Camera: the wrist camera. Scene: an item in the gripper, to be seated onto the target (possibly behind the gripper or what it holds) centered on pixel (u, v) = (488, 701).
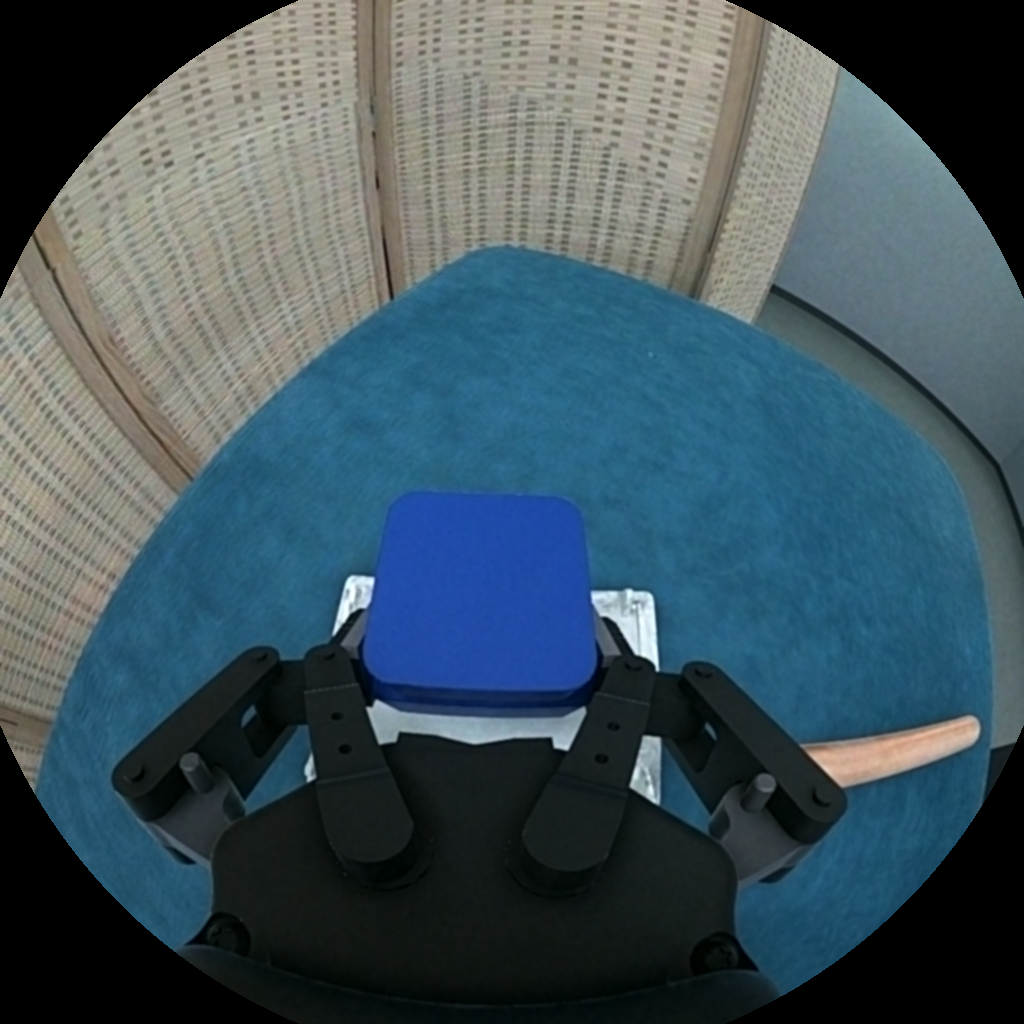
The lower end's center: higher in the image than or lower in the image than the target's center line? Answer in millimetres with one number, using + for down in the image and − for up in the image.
-24.8
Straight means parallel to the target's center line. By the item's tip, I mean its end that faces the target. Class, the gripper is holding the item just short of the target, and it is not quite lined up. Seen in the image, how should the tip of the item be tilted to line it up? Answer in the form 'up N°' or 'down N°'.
up 4°
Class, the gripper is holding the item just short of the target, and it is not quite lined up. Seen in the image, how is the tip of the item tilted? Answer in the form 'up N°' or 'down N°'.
down 4°
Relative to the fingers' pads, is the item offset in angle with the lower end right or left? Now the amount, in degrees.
0°
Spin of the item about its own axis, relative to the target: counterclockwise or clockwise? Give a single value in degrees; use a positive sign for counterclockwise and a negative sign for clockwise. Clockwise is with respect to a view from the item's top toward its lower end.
2
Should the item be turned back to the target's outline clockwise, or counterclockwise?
clockwise
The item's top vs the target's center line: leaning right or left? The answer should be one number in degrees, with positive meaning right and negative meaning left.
1
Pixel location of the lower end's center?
(483, 639)
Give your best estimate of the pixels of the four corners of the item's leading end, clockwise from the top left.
(414, 566), (557, 571), (565, 717), (397, 711)
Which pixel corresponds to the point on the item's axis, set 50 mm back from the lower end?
(482, 590)
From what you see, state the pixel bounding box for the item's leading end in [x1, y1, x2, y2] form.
[397, 566, 565, 717]
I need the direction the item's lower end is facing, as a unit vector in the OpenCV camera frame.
[-0.06, 0.58, 0.81]
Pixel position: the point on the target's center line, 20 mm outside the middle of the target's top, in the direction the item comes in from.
(487, 698)
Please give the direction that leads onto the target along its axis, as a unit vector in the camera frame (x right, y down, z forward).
[-0.05, 0.52, 0.85]
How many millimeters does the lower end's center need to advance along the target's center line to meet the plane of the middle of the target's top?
Hard to tell when looking along the axis: probably 0 to 15 mm. A look from the side would settle it.
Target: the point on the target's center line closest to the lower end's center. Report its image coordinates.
(488, 700)
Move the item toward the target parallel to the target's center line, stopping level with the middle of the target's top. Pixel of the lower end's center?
(483, 642)
